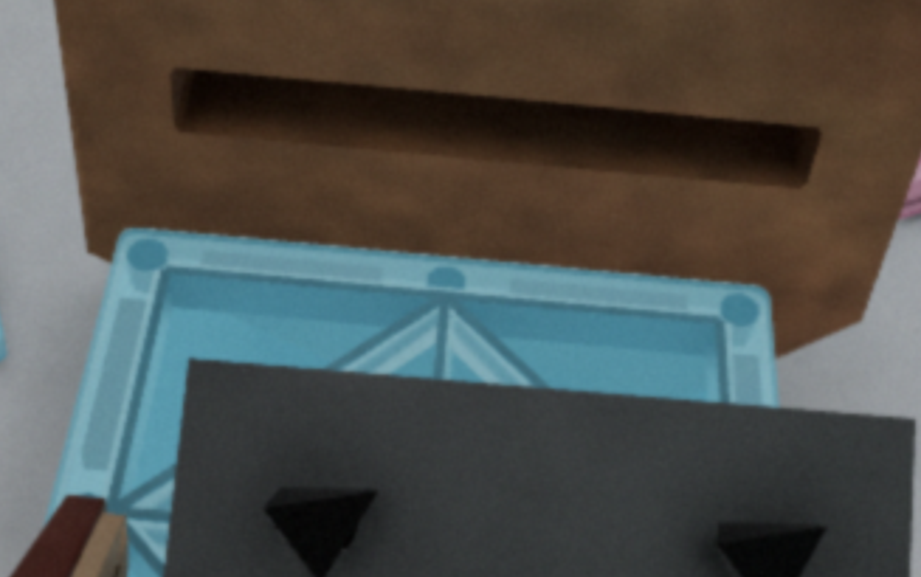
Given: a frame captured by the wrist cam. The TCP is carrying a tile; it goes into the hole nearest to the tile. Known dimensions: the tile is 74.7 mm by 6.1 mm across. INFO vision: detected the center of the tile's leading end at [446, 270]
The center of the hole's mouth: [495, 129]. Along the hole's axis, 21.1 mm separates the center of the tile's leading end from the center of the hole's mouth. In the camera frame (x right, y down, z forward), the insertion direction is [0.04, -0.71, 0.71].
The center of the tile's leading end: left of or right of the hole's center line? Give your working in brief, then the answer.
Leading end at [446, 270], hole at [495, 129]
Gap along the axis ≈ 21.1 mm
Pushed straight in, it lands at [458, 142]
Its miss has a component of 35.4 px left
Scale that way ≈ 8.07 px/mm
Offset = 35.4 / 8.07 = 4.4 mm
So: Left
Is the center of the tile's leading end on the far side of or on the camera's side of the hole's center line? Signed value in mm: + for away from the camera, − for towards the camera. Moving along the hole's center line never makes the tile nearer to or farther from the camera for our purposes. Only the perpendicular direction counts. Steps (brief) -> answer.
Leading end at [446, 270], hole at [495, 129]
Gap along the axis ≈ 21.1 mm
Pushed straight in, it lands at [458, 142]
Its miss has a component of 16.2 px away from the camera
Scale that way ≈ 5.78 px/mm
Offset = 16.2 / 5.78 = 2.8 mm
So: +2.8
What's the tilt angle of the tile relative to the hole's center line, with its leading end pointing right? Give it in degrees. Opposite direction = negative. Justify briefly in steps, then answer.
Leading end at [446, 270]
10 mm back along its center line: [441, 338]
If it were straight, that would be at [440, 337]
The difference has a component of 0.5 px right
At about 8.95 px/mm, that's 0.5 / 8.95 = 0.1 mm
Its back end leans asin(0.1 / 10) = 1° that way, so its leading end points left
So: -1
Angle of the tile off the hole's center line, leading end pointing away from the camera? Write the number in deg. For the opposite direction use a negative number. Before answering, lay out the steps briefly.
Leading end at [446, 270]
10 mm back along its center line: [441, 338]
If it were straight, that would be at [440, 337]
The difference has a component of 1.4 px away from the camera
At about 5.66 px/mm, that's 1.4 / 5.66 = 0.2 mm
Its back end leans asin(0.2 / 10) = 1° that way, so its leading end points towards the camera
So: -1
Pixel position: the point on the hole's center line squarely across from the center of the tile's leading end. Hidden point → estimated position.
[486, 257]
